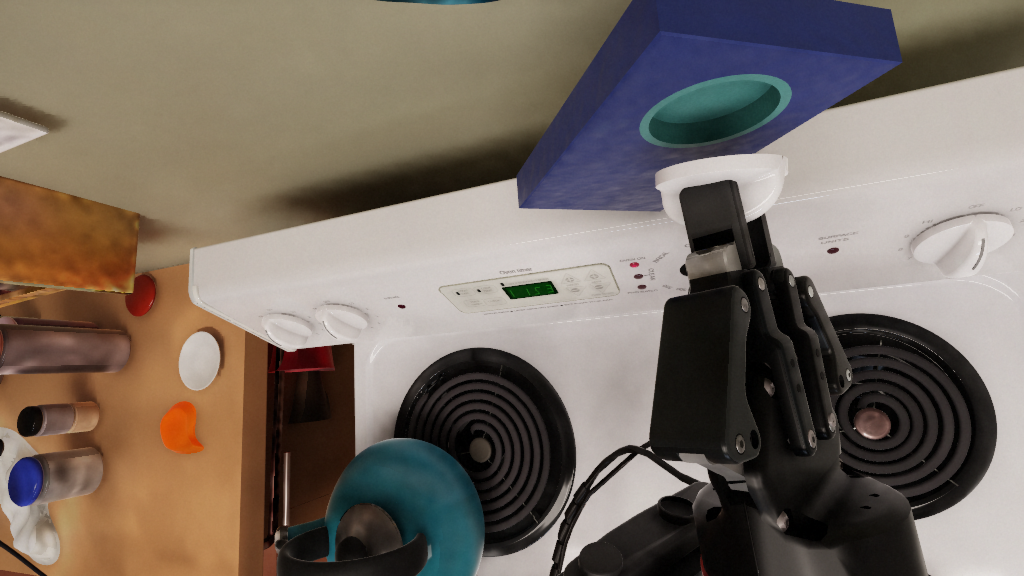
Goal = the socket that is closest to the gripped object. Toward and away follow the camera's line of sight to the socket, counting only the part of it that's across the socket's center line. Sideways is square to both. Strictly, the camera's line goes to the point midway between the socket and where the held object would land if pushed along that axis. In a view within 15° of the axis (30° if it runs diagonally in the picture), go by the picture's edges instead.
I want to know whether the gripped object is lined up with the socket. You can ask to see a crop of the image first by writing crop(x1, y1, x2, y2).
crop(590, 10, 830, 250)
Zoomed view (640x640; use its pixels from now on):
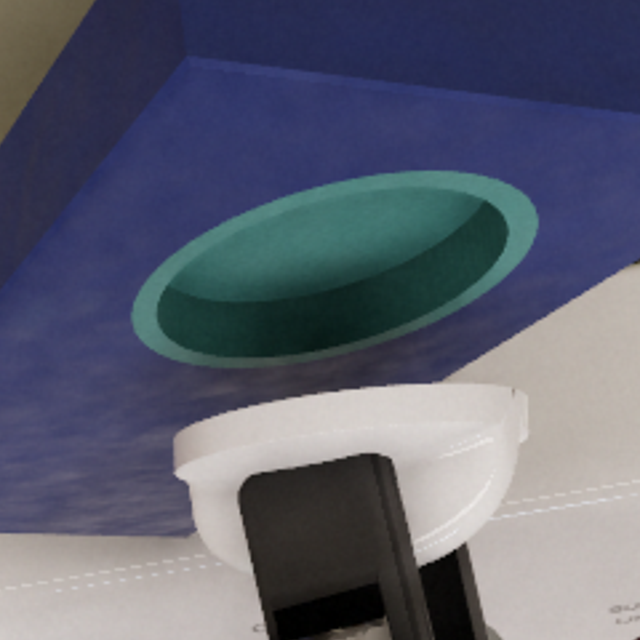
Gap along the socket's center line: 23.6 mm
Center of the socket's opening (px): (324,283)
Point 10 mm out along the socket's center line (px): (333,341)
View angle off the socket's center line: 65°
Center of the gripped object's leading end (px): (342,423)
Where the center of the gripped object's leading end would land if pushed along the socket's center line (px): (321,282)
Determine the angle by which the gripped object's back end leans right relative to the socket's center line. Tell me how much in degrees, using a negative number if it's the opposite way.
-6
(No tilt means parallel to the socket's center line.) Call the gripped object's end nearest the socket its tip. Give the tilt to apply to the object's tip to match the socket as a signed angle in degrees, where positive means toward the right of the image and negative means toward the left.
-6°
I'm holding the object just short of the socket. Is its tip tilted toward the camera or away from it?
Toward the camera.
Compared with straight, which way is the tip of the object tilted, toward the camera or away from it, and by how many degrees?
Toward the camera, 10°
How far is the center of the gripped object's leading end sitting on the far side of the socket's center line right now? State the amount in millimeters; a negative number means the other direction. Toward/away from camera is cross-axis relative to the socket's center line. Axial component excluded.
-0.4
